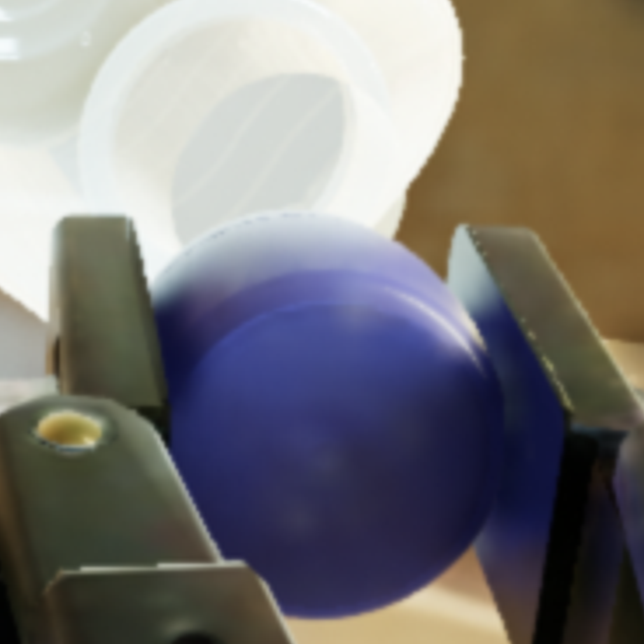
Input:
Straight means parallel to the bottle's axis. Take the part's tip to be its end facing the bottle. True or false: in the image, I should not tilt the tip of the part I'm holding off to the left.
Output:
False

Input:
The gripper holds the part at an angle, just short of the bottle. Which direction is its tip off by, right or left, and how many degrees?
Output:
Right, 9 degrees

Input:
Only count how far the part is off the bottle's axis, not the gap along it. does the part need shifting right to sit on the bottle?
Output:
yes

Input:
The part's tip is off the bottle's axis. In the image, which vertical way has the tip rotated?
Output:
Down

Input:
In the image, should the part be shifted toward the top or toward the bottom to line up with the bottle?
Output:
Toward the top
